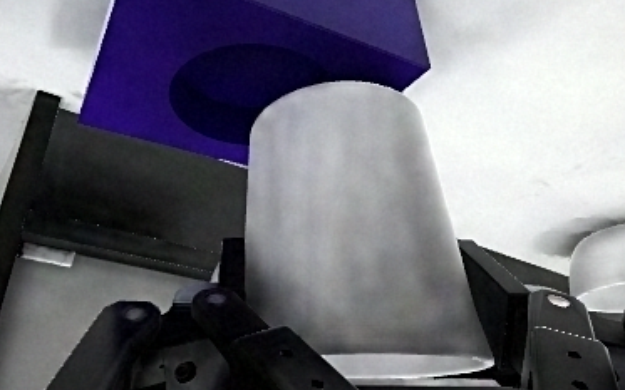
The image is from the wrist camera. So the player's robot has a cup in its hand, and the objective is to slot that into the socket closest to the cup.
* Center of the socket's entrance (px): [252, 101]
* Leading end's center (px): [333, 127]
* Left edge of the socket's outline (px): [170, 105]
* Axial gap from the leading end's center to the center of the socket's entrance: 12.8 mm
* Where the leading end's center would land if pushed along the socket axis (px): [331, 99]
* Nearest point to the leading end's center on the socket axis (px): [251, 128]

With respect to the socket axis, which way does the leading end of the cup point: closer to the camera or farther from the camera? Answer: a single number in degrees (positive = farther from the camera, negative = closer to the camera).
-1

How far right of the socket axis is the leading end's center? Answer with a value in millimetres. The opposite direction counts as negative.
31.1

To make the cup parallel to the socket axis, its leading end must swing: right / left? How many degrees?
Right, 1°
